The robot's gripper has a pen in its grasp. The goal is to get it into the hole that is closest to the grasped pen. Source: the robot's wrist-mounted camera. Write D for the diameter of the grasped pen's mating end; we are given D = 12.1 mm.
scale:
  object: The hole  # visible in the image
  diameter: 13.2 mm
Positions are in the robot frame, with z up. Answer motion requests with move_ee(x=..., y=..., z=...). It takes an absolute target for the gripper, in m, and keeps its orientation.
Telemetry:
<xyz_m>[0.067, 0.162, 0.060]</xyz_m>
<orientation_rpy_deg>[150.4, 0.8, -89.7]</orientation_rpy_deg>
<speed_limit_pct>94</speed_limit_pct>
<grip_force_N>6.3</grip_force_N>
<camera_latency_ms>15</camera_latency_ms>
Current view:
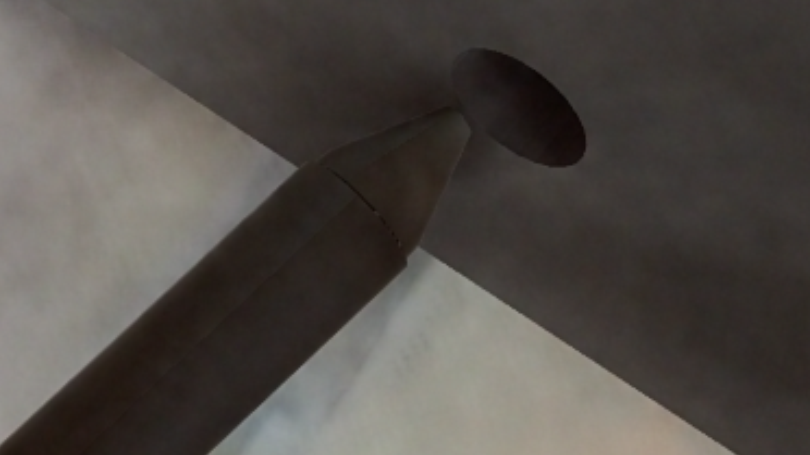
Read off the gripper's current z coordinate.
0.060 m
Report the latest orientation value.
[150.4, 0.8, -89.7]
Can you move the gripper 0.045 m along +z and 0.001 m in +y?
move_ee(x=0.067, y=0.163, z=0.105)
